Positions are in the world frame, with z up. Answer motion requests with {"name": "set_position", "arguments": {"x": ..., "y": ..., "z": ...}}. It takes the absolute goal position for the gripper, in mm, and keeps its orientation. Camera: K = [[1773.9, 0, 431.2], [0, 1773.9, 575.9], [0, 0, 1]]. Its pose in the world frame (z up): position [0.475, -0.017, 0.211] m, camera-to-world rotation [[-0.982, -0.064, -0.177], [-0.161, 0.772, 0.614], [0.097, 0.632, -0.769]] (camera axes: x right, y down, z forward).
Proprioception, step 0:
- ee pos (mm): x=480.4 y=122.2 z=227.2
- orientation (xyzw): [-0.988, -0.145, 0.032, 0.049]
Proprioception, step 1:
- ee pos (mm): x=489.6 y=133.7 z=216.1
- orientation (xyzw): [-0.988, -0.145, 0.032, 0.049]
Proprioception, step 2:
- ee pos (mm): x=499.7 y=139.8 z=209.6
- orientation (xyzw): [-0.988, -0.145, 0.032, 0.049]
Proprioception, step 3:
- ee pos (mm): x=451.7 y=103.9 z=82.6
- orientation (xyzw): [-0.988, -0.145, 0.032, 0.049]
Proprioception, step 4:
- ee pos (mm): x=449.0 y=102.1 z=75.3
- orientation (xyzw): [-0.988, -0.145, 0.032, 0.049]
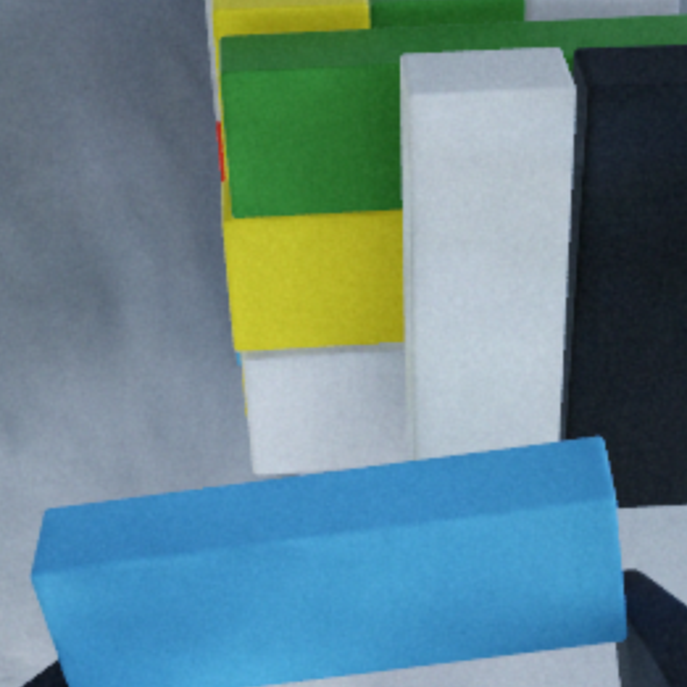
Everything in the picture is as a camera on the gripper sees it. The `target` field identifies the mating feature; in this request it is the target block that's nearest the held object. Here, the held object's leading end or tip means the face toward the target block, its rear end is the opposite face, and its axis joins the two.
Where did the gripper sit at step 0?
x=480.4 y=122.2 z=227.2

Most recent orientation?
[-0.988, -0.145, 0.032, 0.049]

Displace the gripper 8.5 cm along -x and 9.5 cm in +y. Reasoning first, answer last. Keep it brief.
Now at x=449.0 y=102.1 z=75.3
Move by x=-85.0 y=95.0 z=0.0
x: 449.0 - 85.0 = 364.0
y: 102.1 + 95.0 = 197.1
z: 75.3 + 0.0 = 75.3
Answer: {"name": "set_position", "arguments": {"x": 364.0, "y": 197.1, "z": 75.3}}
